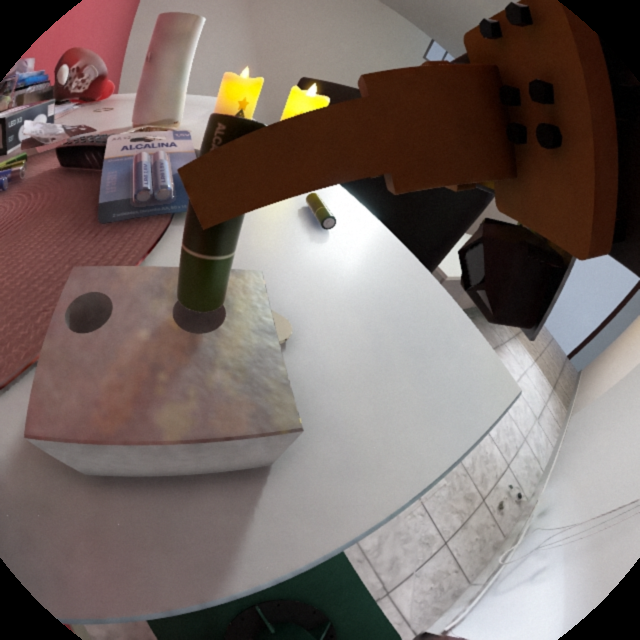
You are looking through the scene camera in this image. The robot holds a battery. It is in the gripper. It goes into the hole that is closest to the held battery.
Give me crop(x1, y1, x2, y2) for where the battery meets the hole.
crop(110, 210, 260, 360)
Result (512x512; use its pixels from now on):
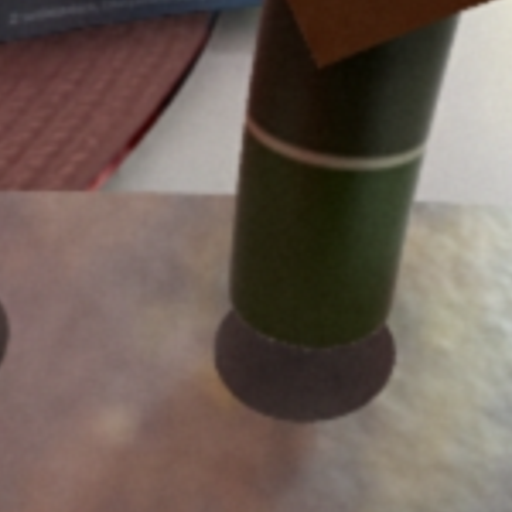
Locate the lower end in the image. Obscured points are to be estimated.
(308, 313)
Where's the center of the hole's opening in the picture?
(304, 347)
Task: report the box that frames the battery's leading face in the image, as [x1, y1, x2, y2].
[232, 268, 382, 363]
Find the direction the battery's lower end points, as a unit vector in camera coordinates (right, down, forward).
[-0.35, 0.76, 0.55]
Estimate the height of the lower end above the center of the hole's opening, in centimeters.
0.37
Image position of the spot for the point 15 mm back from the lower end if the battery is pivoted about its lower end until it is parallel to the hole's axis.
(318, 170)
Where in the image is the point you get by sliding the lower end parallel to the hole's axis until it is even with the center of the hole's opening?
(306, 342)
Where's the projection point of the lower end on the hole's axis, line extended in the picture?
(305, 318)
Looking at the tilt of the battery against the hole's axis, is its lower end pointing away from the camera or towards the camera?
towards
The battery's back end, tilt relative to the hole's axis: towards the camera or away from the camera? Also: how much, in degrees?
9° away
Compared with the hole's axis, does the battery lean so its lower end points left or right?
left
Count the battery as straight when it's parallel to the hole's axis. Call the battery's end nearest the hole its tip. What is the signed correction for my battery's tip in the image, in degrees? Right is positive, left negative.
4°
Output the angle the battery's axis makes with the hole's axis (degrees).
9
